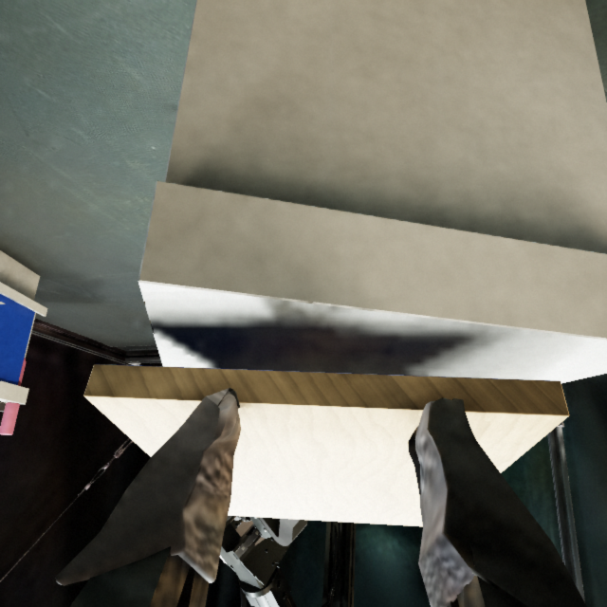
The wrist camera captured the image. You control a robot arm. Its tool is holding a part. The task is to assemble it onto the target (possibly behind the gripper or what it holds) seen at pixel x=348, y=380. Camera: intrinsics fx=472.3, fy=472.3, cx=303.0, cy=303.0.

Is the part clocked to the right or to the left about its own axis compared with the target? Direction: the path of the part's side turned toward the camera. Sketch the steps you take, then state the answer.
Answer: Across its leading end, its midline runs from [176, 453] to [474, 468]
Matched to the target, that would run from [170, 441] to [458, 478]
So it's rolled about 16° to the left
Answer: left
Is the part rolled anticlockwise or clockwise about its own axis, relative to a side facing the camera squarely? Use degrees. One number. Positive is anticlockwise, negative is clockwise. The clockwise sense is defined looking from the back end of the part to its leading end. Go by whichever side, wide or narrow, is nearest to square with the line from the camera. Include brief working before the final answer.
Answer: Across its leading end, its midline runs from [176, 453] to [474, 468]
Square to the camera, that would run from [175, 452] to [474, 468]
So it's rolled about 1° anticlockwise
Answer: 1
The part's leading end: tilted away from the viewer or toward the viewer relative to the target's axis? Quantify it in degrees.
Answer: away, 14°
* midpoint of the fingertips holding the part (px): [326, 398]
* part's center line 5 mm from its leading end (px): [321, 477]
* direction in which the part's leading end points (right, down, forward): [0.06, -0.83, 0.55]
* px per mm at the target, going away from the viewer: 0.6
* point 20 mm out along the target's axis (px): [347, 445]
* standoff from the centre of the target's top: 24.8 mm
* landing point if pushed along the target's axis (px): [325, 378]
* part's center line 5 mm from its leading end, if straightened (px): [321, 478]
